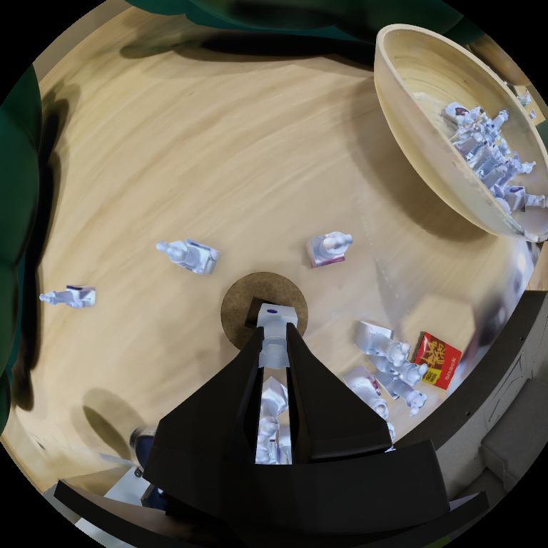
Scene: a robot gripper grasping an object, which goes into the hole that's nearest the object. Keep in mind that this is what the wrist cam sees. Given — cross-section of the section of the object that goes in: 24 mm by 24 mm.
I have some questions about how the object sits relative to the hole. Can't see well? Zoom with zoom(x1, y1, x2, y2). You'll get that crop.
zoom(210, 270, 340, 400)
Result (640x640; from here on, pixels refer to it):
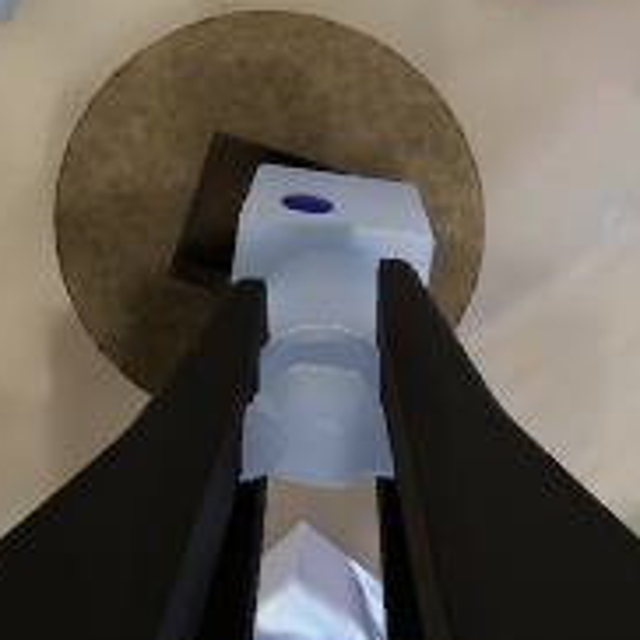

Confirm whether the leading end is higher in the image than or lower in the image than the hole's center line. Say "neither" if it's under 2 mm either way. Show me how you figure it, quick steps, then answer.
Leading end at x=327, y=248, hole at x=266, y=229
Gap along the axis ≈ 1.8 mm
Pushed straight in, it lands at x=327, y=246
Its miss has a component of 16.9 px down in the image
Scale that way ≈ 6.3 px/mm
Offset = 16.9 / 6.3 = 2.7 mm
=> lower

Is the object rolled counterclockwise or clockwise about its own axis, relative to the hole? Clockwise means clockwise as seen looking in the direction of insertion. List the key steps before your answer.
Across its leading end, its midline runs from x=249, y=237 to x=404, y=258
Matched to the hole, that would run from x=252, y=224 to x=401, y=272
So it's rolled about 10° counterclockwise
=> counterclockwise

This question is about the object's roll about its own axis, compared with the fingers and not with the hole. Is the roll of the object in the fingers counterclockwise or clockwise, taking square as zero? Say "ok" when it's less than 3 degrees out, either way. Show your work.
Across its leading end, its midline runs from x=249, y=237 to x=404, y=258
Square in the fingers, that would run from x=248, y=248 to x=405, y=248
So it's rolled about 8° clockwise
=> clockwise

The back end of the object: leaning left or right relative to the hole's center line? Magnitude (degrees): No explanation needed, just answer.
0 degrees
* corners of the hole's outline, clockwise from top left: x=215, y=128, x=367, y=180, x=316, y=326, x=167, y=275
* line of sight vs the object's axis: 15 degrees
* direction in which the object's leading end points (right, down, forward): [0.02, -0.05, 1.00]
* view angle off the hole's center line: 11 degrees
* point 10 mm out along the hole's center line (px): x=261, y=240
